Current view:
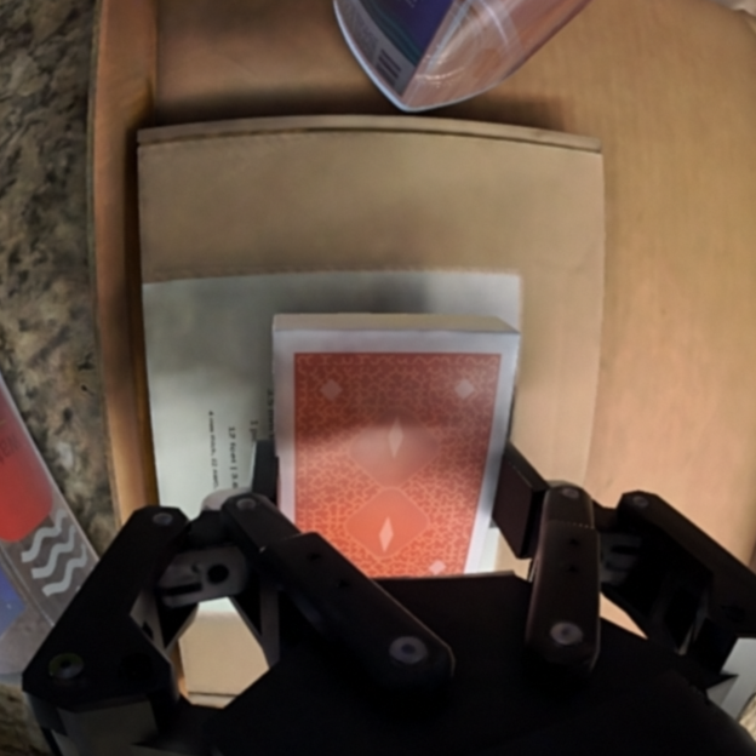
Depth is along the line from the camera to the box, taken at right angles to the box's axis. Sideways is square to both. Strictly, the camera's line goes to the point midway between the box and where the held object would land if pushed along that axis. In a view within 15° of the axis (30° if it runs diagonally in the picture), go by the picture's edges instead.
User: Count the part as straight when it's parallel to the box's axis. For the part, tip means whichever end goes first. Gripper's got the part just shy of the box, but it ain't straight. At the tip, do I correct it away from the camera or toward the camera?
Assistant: Away
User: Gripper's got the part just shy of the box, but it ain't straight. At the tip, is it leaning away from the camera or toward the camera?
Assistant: Toward
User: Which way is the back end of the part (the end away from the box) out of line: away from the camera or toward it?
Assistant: Away from the camera
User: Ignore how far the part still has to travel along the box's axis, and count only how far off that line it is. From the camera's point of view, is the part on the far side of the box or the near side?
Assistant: The near side
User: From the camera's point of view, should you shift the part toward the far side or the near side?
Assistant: The far side
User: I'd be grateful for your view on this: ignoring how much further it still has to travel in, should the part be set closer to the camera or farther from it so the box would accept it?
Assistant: farther
